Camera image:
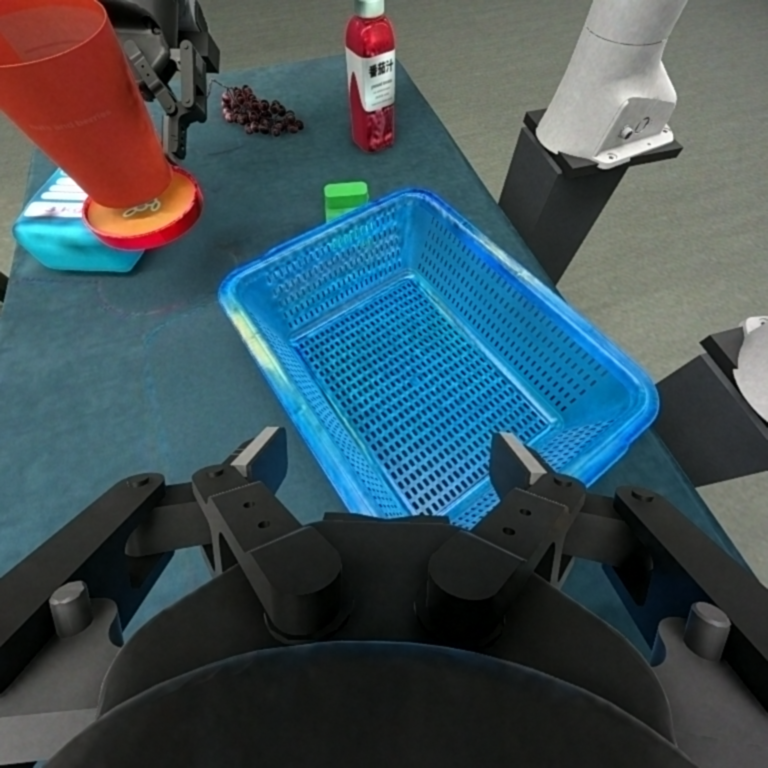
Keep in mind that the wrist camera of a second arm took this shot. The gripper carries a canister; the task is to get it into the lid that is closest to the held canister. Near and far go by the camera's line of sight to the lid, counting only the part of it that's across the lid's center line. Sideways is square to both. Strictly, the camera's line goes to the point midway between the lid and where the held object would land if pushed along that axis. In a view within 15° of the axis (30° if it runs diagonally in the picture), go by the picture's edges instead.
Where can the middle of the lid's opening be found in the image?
(140, 198)
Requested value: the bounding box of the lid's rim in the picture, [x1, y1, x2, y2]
[84, 165, 193, 235]
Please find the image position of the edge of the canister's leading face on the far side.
(117, 160)
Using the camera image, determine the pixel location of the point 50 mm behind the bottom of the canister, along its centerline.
(96, 129)
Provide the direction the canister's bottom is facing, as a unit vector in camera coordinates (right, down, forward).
[-0.01, 0.42, 0.91]
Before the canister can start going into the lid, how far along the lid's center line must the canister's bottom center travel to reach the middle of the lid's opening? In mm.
10.7 mm
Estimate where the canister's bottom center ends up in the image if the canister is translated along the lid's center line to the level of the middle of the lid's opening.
(138, 190)
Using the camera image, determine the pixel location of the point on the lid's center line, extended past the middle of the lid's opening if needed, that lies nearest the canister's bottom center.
(133, 188)
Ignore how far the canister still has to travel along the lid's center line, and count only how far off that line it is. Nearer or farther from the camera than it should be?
farther
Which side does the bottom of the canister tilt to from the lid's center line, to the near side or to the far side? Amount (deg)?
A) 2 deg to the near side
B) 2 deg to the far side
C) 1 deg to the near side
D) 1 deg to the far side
B
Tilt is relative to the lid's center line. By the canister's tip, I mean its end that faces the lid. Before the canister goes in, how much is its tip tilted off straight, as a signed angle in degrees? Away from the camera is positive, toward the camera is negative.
+2°
